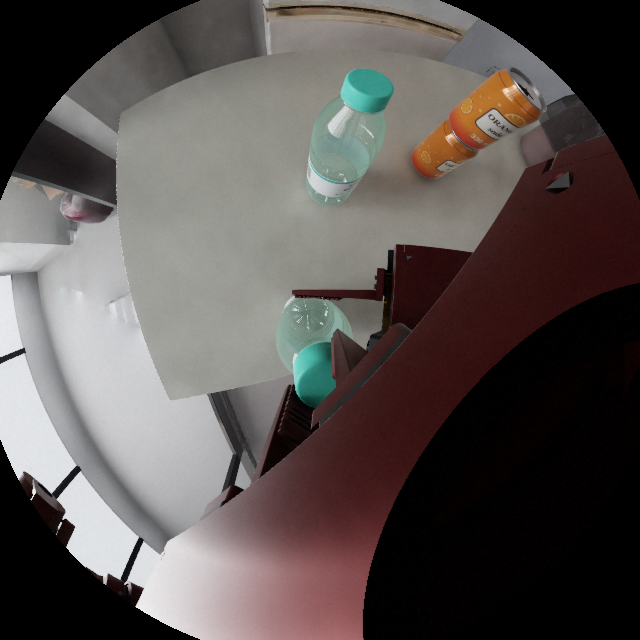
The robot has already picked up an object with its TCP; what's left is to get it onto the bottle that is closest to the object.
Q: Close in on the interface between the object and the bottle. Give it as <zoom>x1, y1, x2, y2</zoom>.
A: <zoom>270, 300, 390, 420</zoom>
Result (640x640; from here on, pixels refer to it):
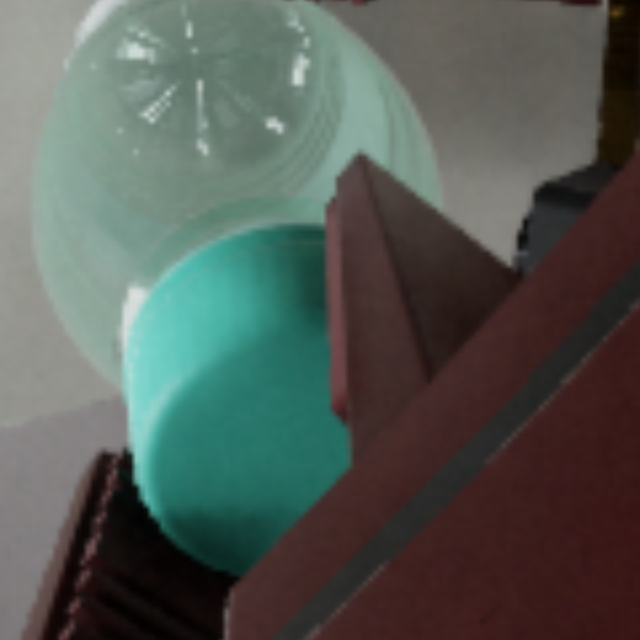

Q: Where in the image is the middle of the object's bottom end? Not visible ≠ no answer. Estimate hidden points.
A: [285, 362]

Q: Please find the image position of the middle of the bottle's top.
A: [270, 340]

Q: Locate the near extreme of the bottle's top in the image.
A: [232, 201]

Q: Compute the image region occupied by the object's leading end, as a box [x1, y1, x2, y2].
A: [125, 221, 441, 486]

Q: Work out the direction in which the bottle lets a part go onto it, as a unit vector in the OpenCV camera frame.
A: [-0.10, -0.19, 0.98]

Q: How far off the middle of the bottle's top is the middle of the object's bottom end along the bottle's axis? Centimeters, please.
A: 1.16 cm

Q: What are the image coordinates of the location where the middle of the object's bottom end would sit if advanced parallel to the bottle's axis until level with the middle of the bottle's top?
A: [273, 323]

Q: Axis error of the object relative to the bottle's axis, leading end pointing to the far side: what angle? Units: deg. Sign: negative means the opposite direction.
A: -11

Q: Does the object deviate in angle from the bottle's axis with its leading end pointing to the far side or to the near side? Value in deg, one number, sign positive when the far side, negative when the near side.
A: -11

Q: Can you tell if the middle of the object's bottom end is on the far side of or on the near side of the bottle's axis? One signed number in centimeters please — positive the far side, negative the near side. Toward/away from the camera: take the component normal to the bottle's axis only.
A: -0.19

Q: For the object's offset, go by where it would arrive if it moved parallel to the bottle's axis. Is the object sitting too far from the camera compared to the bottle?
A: No
